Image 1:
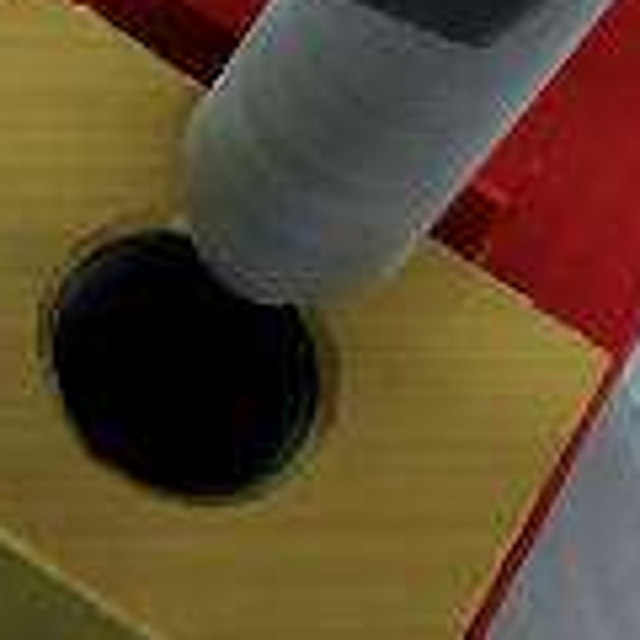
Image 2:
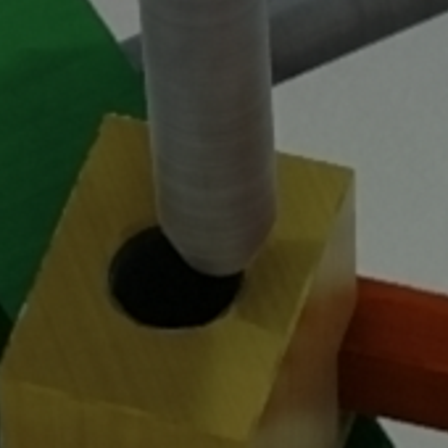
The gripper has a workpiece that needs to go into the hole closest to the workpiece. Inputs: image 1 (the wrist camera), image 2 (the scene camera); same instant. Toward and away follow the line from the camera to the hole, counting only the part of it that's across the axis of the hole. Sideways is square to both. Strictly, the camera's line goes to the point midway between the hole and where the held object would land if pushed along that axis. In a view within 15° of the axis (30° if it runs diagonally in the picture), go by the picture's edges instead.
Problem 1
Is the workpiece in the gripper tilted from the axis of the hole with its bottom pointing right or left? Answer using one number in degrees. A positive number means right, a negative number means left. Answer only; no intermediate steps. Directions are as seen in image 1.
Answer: 0
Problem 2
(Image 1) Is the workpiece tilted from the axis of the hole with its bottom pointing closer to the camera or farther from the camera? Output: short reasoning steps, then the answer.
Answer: Bottom at (265, 232)
10 mm back along its center line: (363, 98)
If it were straight, that would be at (369, 91)
The difference has a component of 8.9 px closer to the camera
At about 27.36 px/mm, that's 8.9 / 27.36 = 0.3 mm
Its tail end leans asin(0.3 / 10) = 2° that way, so its bottom points farther from the camera
So: farther
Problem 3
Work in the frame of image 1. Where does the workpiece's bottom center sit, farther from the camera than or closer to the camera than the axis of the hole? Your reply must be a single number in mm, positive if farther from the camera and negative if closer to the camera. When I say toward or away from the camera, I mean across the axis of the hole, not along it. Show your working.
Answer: Image 1: bottom at (265, 232), hole at (187, 358)
Image 2: bottom at (220, 247), hole at (175, 271)
Let g be the gap along the axis, d the offset away from image 1's camera, and s the offset to the right in image 1
s ≈ -0.4 mm
In image 1 it looks 4.7 mm out along the axis: 0.51 g + 0.86 d = 4.7
In image 2 it looks 1.5 mm out along the axis: 0.61 g - 0.33 d - 0.72 s = 1.5
Solving: g = 3.7 mm, d = 3.2 mm
So: 3.2
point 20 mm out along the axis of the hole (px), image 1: (397, 76)
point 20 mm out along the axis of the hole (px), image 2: (167, 80)
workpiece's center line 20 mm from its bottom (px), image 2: (206, 49)
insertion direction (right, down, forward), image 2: [0.04, 0.55, 0.83]
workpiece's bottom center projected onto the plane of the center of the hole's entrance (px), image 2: (221, 281)
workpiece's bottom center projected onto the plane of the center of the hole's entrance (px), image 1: (229, 281)
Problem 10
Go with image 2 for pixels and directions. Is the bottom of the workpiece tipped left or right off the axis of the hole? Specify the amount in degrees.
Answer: right, 2 degrees
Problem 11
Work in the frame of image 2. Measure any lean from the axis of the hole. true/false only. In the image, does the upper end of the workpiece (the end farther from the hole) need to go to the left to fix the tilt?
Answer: false
